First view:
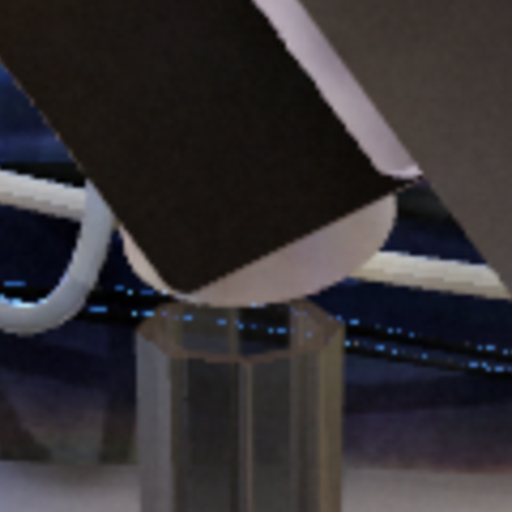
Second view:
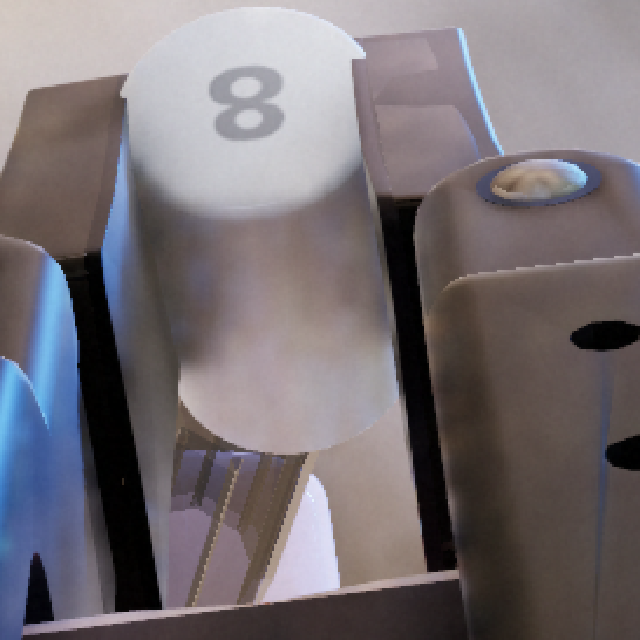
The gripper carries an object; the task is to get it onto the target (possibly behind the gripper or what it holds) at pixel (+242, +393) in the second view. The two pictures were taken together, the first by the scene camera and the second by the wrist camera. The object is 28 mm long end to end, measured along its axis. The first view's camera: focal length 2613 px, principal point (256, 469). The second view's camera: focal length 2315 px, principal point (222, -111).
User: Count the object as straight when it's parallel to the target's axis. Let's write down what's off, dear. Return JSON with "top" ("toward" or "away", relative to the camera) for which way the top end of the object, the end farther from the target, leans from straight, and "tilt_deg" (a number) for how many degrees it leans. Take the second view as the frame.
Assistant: {"top": "toward", "tilt_deg": 7}
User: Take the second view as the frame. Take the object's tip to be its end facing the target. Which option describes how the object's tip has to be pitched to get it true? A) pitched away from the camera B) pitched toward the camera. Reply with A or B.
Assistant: B
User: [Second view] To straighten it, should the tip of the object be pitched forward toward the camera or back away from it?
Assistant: The tip should be pitched forward toward the camera.
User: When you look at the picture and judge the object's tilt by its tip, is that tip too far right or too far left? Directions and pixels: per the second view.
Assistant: The tip is too far right.
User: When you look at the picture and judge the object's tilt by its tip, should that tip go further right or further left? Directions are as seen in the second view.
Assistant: The tip should go further left.
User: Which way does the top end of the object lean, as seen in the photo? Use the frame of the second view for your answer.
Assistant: Left
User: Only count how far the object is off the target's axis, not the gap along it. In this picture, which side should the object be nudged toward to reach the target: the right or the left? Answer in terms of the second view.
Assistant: It should be nudged toward the left.
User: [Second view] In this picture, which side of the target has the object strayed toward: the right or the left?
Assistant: It has strayed toward the right.
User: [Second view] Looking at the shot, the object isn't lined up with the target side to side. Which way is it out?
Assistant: Right
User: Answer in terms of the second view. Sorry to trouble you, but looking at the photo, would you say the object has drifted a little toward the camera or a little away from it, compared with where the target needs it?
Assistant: away
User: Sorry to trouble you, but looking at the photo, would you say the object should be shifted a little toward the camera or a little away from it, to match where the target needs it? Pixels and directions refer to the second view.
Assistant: toward
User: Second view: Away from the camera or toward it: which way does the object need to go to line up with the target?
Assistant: toward
